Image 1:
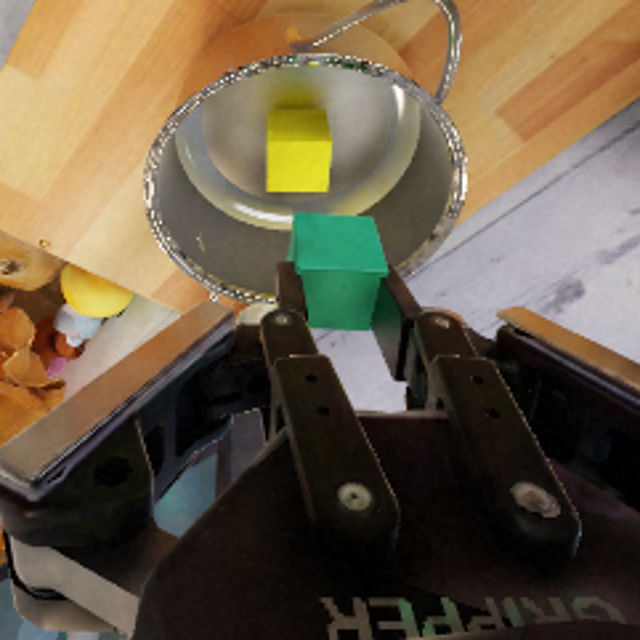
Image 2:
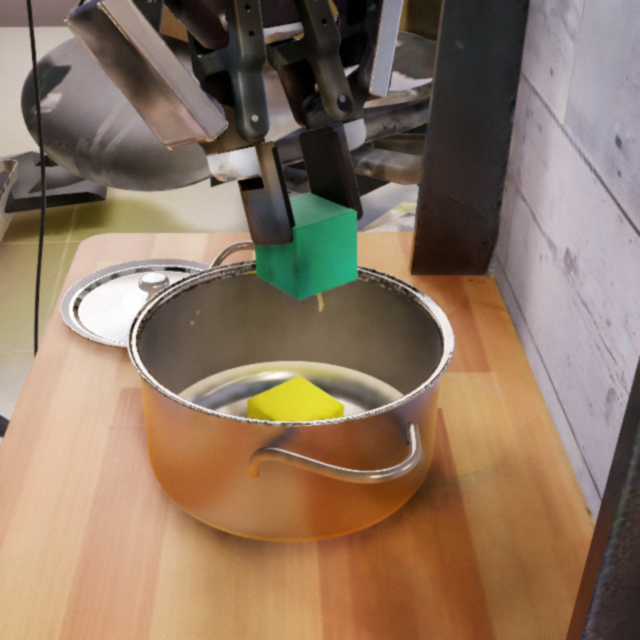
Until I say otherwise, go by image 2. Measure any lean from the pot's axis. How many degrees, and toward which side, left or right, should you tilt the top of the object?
2 degrees, right

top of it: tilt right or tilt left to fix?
right

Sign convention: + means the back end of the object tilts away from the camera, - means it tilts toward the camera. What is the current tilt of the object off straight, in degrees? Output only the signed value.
+2

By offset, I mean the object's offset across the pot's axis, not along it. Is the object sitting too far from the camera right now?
Yes

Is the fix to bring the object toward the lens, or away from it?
Toward the lens, 5.1 mm.

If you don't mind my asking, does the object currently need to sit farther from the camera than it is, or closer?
closer

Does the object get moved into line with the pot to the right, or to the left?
left
